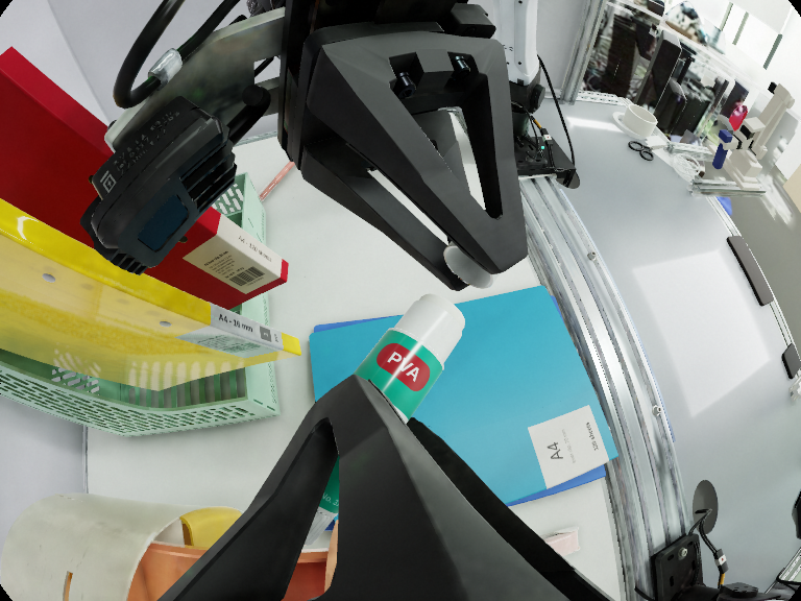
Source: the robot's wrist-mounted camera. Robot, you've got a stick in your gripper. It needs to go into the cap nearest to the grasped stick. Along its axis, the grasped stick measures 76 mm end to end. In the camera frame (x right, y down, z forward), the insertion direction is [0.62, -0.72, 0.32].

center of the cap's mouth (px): (467, 267)
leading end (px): (443, 310)
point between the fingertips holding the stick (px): (369, 413)
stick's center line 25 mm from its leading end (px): (395, 377)
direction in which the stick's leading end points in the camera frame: [0.57, -0.71, 0.40]
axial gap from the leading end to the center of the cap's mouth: 18.8 mm
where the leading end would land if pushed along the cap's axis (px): (476, 268)
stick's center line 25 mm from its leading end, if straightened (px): (391, 376)
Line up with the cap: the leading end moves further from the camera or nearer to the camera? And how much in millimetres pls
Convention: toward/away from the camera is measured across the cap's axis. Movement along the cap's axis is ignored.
further, 3.5 mm
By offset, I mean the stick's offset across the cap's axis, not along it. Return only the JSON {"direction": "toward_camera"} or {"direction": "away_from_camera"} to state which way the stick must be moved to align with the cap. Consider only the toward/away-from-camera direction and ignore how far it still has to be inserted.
{"direction": "away_from_camera"}
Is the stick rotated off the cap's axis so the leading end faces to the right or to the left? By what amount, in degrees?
left, 2°
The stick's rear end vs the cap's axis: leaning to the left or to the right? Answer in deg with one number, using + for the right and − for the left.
2
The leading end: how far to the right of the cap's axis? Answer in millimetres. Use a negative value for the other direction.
2.4
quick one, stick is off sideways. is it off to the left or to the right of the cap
to the right
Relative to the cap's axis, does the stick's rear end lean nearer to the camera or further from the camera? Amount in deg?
nearer, 5°
